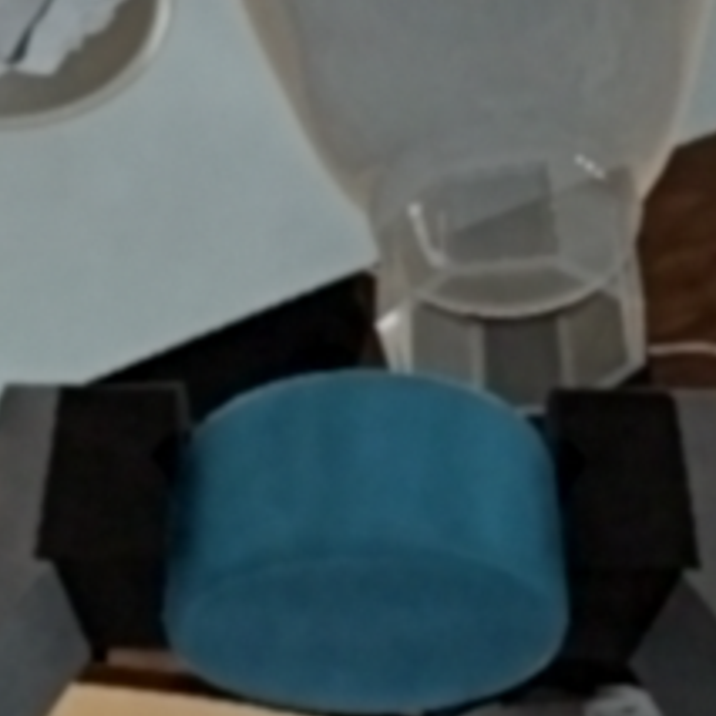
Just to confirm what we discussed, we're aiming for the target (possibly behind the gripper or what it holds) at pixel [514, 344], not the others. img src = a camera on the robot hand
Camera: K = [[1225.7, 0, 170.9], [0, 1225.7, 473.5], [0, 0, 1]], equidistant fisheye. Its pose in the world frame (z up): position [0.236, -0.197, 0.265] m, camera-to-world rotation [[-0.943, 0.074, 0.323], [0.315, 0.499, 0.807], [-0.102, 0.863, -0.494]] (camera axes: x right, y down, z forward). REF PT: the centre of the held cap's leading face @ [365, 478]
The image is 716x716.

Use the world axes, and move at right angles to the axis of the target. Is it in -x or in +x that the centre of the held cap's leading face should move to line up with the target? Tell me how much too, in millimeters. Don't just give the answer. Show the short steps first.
Move right ≈ 13.1 mm, along [-0.99, 0.12, 0.00]
Move away from the camera ≈ 4.4 mm, along [0.12, 0.99, 0.00]
x: 13.1 × -0.99 + 4.4 × 0.12 = -12.4 mm
Answer: -x, 12.4 mm
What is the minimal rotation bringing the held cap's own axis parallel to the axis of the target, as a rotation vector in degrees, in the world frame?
[-2, 2, 0]
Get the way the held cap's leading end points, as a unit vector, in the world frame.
[0.04, 0.03, -1.00]
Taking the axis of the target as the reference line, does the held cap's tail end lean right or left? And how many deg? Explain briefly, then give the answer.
Leading end at [365, 478]
10 mm back along its center line: [365, 587]
If it were straight, that would be at [361, 589]
The difference has a component of 4.2 px right
At about 12.8 px/mm, that's 4.2 / 12.8 = 0.3 mm
Its tail end leans asin(0.3 / 10) = 2° that way, so its leading end points left
Answer: Right, 2°
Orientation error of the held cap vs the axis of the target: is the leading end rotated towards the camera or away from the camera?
Away
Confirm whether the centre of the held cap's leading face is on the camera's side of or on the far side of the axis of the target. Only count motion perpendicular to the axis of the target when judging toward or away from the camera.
Camera's side
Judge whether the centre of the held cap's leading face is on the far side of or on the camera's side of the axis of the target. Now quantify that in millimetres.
Camera's side, 4.4 mm
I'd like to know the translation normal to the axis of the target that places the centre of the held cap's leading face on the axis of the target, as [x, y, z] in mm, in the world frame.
[-12.5, 6.0, 0.0]
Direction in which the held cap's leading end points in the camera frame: [0.08, -0.85, 0.53]
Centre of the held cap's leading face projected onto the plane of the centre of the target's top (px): [368, 318]
